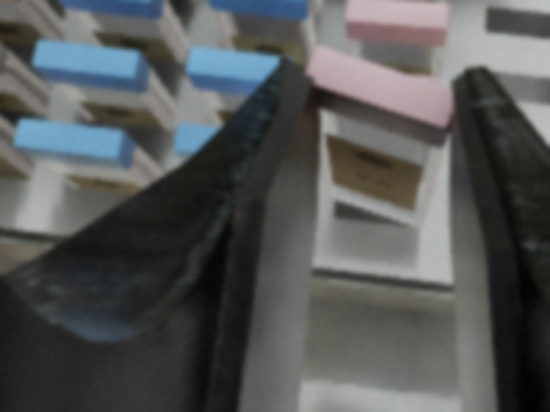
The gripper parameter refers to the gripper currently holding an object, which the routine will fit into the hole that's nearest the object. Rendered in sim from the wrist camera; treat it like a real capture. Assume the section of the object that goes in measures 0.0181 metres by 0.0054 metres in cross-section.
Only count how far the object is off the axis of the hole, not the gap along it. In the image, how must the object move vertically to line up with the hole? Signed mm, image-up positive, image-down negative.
+3.2 mm

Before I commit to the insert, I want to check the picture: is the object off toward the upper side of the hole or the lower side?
It's off toward the lower side in the picture.

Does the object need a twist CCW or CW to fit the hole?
It needs a 12° twist CCW.

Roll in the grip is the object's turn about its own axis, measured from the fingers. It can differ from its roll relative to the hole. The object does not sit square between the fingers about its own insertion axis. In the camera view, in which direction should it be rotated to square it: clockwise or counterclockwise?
Counterclockwise
